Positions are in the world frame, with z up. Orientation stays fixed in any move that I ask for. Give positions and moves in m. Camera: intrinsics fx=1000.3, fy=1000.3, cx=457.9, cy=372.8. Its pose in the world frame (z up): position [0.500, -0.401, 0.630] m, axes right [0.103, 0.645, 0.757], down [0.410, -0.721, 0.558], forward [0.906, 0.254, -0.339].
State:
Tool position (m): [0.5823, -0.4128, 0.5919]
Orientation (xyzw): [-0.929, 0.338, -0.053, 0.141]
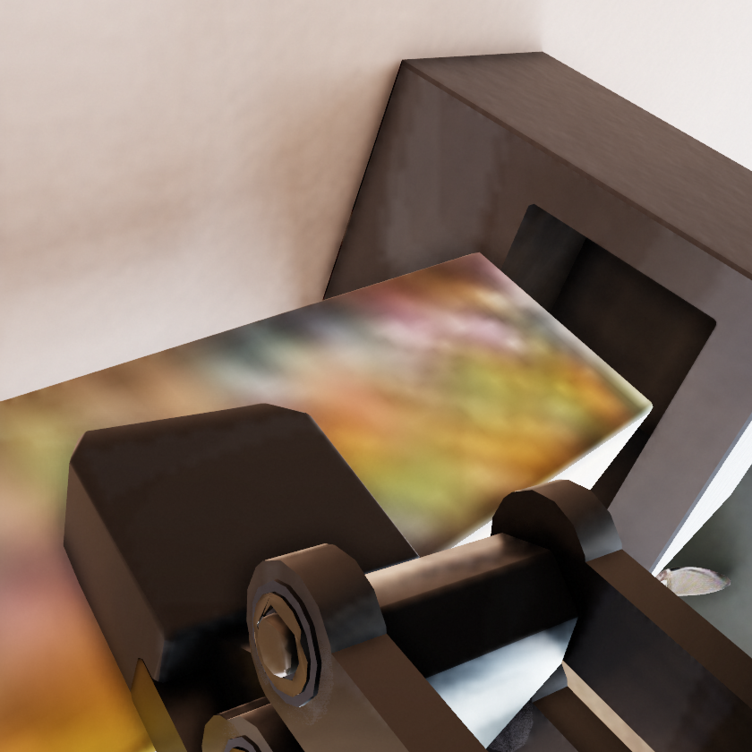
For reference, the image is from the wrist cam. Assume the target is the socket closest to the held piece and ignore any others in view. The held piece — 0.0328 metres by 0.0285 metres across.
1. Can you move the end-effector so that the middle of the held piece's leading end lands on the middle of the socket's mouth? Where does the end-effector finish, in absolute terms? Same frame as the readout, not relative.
[0.5895, -0.3987, 0.5916]

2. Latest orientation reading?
[-0.929, 0.338, -0.053, 0.141]
